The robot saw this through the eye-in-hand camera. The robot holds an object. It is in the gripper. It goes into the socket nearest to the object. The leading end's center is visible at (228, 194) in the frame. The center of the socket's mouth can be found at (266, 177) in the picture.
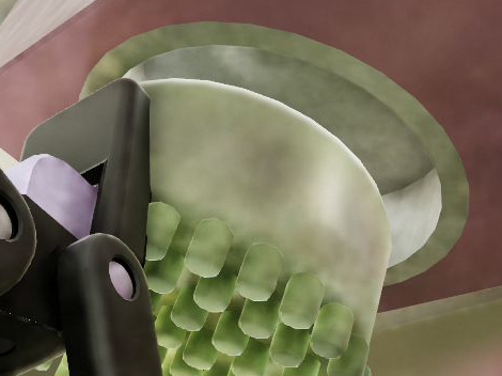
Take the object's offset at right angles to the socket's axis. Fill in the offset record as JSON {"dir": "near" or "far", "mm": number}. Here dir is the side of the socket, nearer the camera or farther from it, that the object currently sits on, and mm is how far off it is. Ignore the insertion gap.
{"dir": "far", "mm": 3.3}
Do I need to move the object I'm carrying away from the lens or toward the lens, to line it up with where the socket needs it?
I need to move it toward the lens.
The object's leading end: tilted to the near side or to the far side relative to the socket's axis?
Far side
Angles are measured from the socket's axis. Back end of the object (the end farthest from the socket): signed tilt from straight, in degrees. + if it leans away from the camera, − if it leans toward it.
-2°
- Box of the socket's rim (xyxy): [102, 45, 441, 278]
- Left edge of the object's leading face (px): (76, 137)
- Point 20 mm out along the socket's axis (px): (233, 268)
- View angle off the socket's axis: 53 deg
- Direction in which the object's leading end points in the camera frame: [0.26, -0.74, 0.61]
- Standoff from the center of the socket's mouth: 4.0 mm
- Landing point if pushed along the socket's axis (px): (234, 177)
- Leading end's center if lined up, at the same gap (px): (260, 194)
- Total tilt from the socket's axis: 2 deg
